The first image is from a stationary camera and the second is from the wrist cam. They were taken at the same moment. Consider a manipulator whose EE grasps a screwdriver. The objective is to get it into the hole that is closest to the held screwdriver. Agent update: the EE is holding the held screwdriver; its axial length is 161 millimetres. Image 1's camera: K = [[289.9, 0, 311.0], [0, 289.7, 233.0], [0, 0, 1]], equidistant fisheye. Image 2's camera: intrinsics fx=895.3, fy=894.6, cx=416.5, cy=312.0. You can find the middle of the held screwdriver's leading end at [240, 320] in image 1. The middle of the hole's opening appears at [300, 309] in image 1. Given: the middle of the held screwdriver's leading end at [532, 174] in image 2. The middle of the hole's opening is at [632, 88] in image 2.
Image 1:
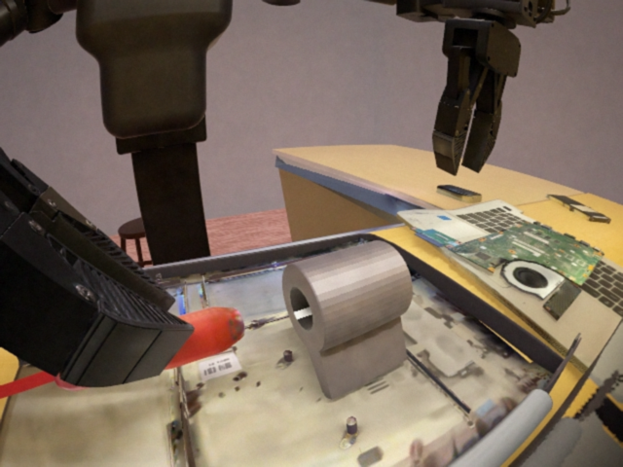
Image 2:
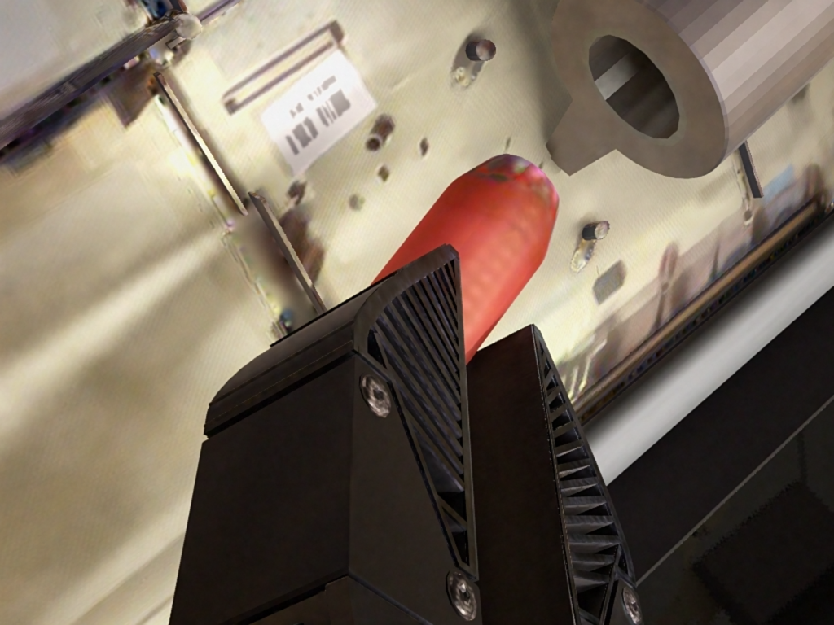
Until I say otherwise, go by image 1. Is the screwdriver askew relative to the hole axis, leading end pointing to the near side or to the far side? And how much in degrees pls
Far side, 11°

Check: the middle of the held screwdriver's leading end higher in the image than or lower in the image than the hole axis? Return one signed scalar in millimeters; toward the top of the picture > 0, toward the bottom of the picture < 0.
+4

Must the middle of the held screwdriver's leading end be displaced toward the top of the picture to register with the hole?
No

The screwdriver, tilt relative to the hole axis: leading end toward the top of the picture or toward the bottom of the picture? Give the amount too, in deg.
Up, 4°
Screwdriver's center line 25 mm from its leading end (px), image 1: [190, 337]
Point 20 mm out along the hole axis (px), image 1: [263, 321]
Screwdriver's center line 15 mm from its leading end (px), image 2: [486, 233]
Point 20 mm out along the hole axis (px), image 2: [564, 147]
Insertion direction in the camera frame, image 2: [0.73, -0.65, 0.21]
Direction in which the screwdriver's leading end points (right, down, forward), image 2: [0.60, -0.78, 0.17]
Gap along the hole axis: 31 mm
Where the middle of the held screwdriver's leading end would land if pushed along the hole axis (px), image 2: [639, 81]
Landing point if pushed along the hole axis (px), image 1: [298, 302]

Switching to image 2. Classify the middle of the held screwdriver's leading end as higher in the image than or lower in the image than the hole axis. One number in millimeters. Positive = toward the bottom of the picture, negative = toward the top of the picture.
0

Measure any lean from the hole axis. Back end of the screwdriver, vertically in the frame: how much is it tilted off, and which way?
11°, down
